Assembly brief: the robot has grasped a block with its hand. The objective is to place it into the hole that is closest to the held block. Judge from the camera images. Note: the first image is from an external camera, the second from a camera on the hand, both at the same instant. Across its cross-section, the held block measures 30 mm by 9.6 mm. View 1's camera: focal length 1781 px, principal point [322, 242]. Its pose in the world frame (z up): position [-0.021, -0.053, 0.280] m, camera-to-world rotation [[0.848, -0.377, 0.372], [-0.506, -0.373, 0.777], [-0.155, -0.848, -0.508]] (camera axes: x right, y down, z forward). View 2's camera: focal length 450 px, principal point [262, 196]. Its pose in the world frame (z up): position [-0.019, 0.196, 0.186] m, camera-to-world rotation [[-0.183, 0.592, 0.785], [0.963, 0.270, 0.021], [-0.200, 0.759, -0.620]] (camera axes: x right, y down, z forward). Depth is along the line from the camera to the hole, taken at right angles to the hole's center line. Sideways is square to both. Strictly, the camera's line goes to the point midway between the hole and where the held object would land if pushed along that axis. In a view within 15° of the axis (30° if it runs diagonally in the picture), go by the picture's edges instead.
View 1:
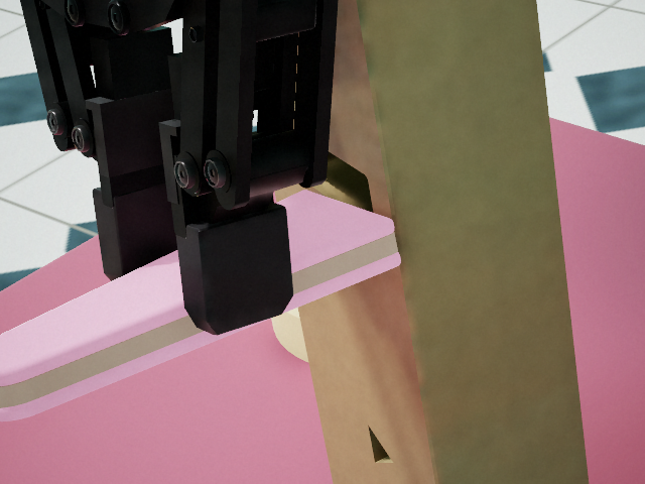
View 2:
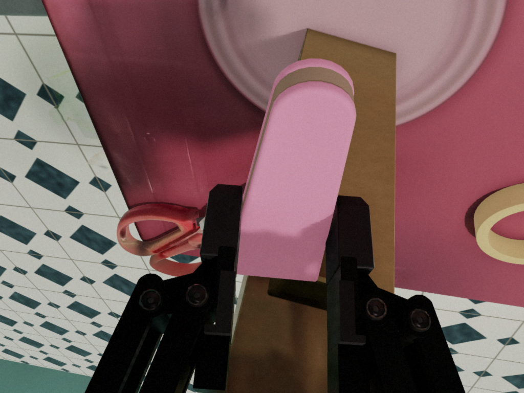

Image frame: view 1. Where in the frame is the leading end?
[353, 224]
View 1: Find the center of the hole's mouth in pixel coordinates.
[328, 175]
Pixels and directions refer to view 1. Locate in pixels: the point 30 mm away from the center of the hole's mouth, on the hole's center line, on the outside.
[196, 232]
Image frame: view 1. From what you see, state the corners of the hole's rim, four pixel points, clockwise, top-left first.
[283, 122], [367, 176], [376, 230], [293, 174]
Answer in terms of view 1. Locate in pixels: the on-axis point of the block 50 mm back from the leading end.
[125, 324]
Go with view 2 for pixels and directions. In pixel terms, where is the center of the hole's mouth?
[315, 291]
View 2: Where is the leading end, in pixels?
[272, 265]
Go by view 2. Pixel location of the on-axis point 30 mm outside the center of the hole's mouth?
[344, 246]
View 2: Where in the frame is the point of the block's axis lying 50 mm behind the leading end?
[297, 173]
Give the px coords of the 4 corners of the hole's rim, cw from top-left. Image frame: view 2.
[272, 263], [362, 287], [360, 319], [266, 294]
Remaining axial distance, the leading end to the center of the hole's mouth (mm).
4.9 mm
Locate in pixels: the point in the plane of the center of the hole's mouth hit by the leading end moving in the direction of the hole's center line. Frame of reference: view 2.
[269, 272]
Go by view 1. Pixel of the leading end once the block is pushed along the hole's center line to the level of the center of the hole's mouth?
[375, 215]
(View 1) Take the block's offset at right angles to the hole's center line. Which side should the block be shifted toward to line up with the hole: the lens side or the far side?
the far side
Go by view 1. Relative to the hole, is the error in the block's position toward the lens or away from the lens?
Toward the lens
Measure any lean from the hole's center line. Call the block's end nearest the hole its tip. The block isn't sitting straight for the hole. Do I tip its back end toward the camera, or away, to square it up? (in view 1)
Away
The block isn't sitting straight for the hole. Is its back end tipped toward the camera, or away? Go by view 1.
Toward
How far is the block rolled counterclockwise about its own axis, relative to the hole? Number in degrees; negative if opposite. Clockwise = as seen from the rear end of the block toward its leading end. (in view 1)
8
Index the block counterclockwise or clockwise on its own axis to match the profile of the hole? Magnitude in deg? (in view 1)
Clockwise, 8°
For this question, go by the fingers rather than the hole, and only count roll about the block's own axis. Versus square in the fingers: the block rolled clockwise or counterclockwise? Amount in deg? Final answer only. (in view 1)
Clockwise, 1°
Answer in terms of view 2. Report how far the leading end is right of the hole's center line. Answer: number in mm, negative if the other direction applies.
-16.8
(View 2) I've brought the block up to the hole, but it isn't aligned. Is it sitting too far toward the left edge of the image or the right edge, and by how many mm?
The left edge, 16.8 mm
